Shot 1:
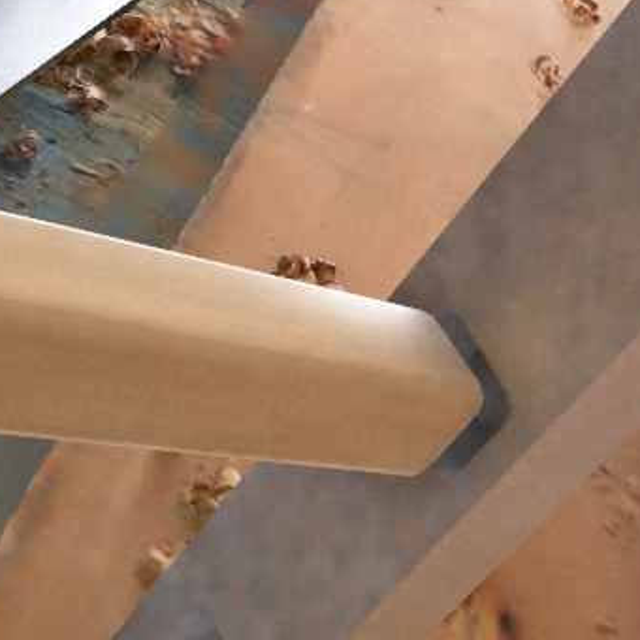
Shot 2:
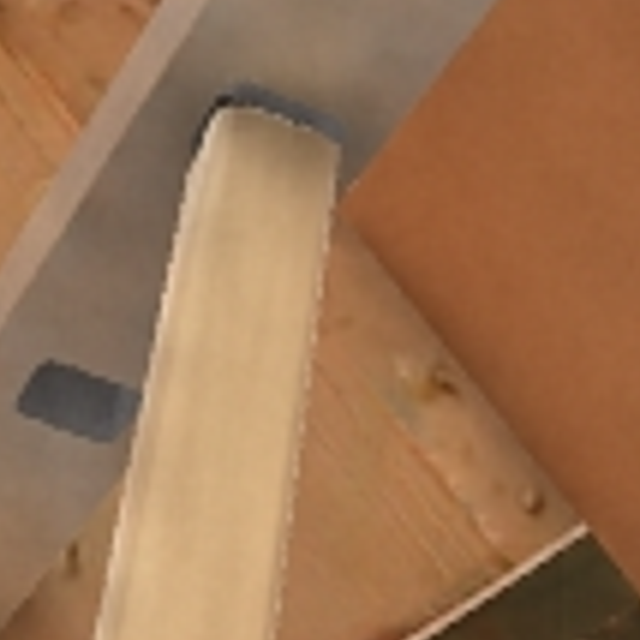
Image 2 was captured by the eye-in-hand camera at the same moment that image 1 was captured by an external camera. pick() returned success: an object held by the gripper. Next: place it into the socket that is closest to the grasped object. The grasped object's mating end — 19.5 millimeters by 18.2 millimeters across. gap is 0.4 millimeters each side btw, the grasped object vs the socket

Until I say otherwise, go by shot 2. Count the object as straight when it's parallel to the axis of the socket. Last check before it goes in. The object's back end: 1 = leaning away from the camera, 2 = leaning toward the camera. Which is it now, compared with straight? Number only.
2

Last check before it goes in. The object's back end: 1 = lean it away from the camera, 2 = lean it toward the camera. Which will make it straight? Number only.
1

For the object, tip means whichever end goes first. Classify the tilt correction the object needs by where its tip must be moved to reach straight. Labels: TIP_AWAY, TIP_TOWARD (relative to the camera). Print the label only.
TIP_TOWARD

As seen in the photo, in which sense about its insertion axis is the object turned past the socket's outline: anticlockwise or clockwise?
anticlockwise

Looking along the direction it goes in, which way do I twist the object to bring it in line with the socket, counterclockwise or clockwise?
Twist it 6° clockwise.

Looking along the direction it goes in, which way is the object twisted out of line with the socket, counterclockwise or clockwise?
It's twisted 6° counterclockwise out of line.
